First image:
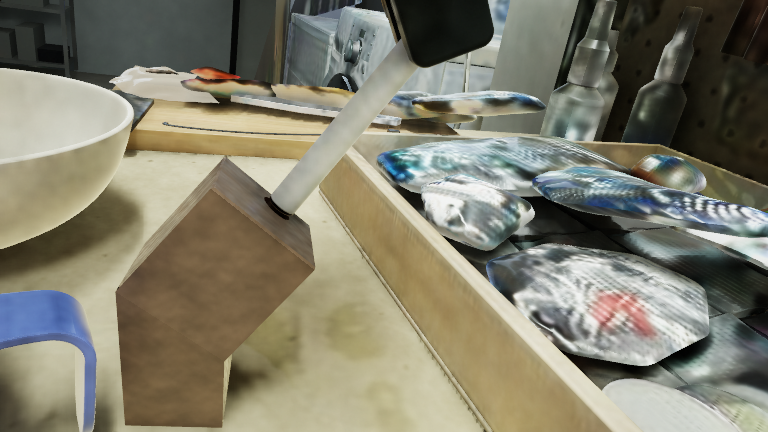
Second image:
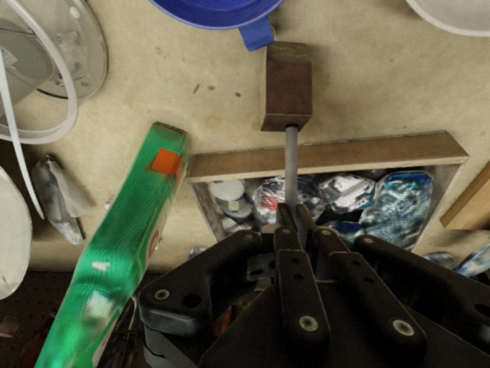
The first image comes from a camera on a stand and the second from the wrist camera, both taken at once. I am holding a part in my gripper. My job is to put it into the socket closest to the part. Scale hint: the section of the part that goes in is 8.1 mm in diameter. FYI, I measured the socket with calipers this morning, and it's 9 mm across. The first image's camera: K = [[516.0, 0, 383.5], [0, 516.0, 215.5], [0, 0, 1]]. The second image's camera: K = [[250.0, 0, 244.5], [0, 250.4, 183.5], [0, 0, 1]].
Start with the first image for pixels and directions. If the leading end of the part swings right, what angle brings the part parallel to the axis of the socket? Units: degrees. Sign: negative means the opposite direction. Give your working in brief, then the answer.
Leading end at (280, 207)
30 mm back along its center line: (350, 123)
If it were straight, that would be at (355, 128)
The difference has a component of 6.9 px left
At about 3.8 px/mm, that's 6.9 / 3.8 = 1.8 mm
Its tail end leans asin(1.8 / 30) = 3° that way, so its leading end points right
Answer: -3
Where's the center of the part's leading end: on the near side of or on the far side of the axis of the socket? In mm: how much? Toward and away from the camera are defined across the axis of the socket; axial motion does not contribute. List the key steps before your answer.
The first image: leading end at (280, 207), socket at (276, 208)
The second image: leading end at (291, 127), socket at (291, 126)
Let g be the gap along the axis, d the offset away from the first image's camera, and s the offset to the right in the first image
s ≈ 0.4 mm
In the first image it looks 0.8 mm out along the axis: 0.97 g + 0.25 d = 0.8
In the second image it looks 0.0 mm across the axis (right is positive): 0.9 d - 0.44 s = 0.0
Solving: g = 0.8 mm, d = 0.2 mm
Answer: far side, 0.2 mm
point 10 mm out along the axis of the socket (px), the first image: (301, 182)
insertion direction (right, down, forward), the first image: [-0.70, 0.70, 0.13]
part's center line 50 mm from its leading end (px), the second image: (291, 199)
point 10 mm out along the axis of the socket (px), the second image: (291, 140)
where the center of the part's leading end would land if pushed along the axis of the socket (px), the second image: (291, 126)
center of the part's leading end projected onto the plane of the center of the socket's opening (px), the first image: (278, 209)
